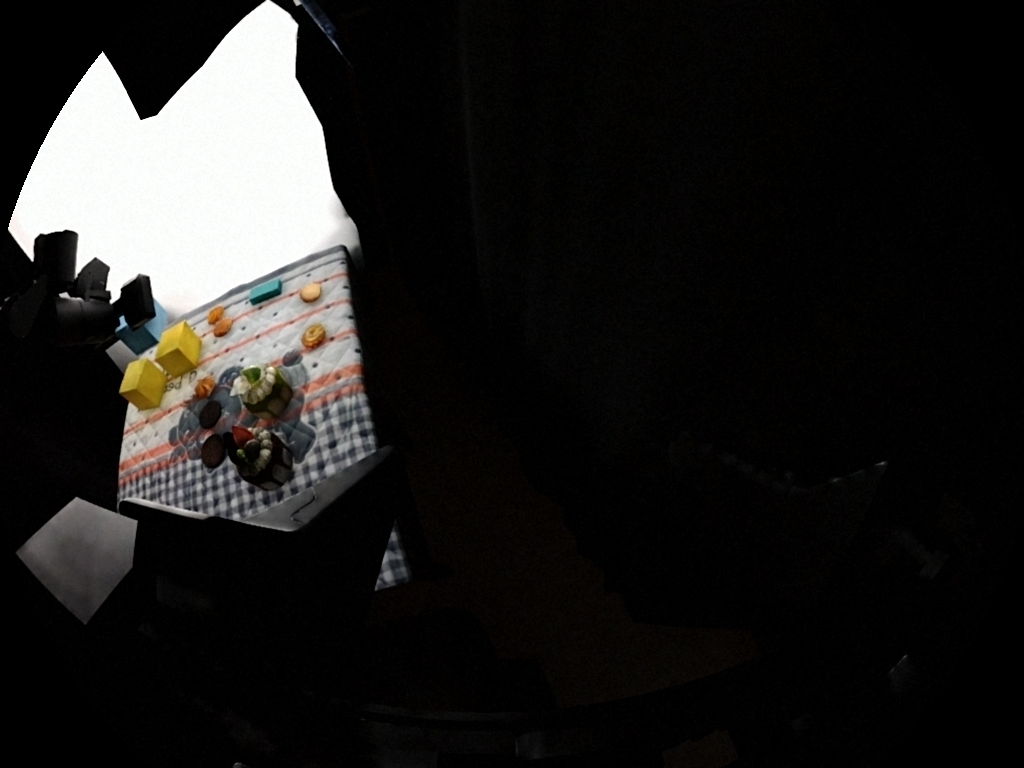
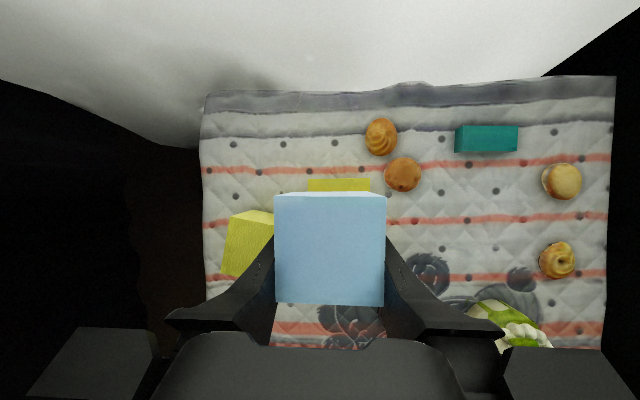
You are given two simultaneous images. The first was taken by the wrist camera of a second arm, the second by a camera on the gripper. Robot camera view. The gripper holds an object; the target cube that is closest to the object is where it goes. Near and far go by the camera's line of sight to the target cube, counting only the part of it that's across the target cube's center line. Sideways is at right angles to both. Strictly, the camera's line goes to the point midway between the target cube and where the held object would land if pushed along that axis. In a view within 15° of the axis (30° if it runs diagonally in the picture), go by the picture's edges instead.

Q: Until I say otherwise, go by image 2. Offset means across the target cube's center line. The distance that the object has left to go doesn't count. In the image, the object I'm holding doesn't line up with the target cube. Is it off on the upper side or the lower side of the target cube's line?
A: lower
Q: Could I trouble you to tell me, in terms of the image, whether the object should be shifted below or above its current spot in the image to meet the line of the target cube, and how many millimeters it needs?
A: Above, 13 mm
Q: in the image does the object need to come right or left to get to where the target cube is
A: right
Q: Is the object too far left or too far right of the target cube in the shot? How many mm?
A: Left, 8 mm
